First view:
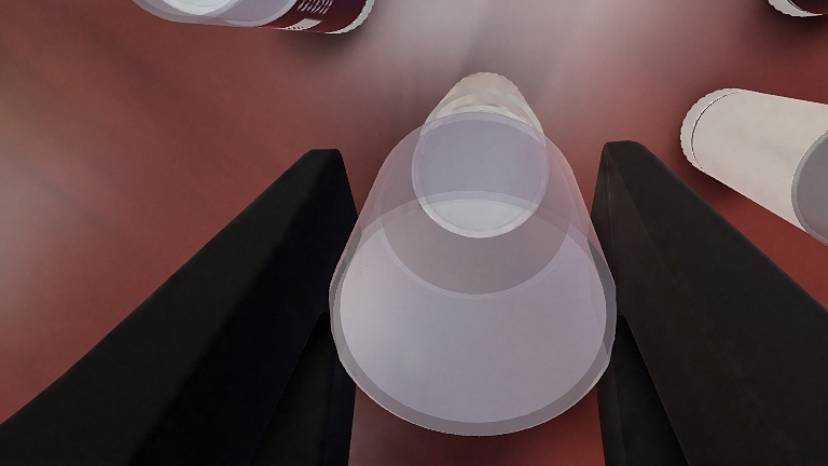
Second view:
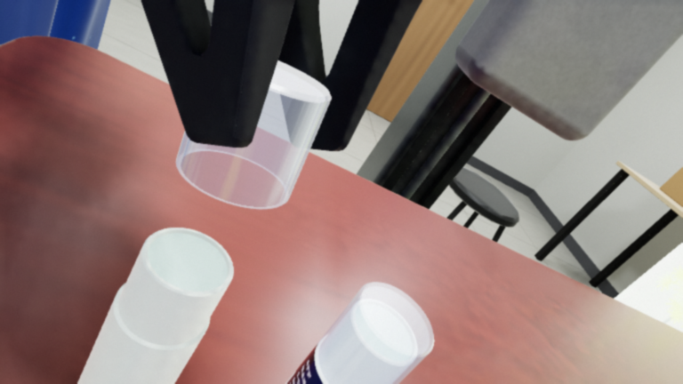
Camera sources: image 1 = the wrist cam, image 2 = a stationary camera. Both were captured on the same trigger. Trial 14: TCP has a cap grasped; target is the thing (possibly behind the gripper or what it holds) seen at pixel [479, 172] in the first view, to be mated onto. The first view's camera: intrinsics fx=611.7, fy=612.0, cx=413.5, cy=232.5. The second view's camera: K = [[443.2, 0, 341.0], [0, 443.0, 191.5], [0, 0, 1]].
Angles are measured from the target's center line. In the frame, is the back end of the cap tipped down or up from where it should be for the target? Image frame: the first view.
down

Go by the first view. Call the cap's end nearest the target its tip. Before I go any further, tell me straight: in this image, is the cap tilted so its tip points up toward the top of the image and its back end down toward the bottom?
Yes
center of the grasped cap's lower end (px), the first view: [474, 212]
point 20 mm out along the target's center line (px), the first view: [477, 202]
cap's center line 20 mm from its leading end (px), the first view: [470, 300]
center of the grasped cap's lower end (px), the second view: [235, 177]
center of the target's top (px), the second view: [190, 258]
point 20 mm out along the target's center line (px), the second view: [222, 197]
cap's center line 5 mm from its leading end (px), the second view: [242, 157]
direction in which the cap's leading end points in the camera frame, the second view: [-0.40, 0.84, 0.37]
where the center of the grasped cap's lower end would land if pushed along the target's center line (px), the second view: [192, 259]
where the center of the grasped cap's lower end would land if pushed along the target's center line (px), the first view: [477, 170]

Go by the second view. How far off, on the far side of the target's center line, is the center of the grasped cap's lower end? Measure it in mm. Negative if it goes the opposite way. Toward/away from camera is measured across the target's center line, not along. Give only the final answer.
-0.1
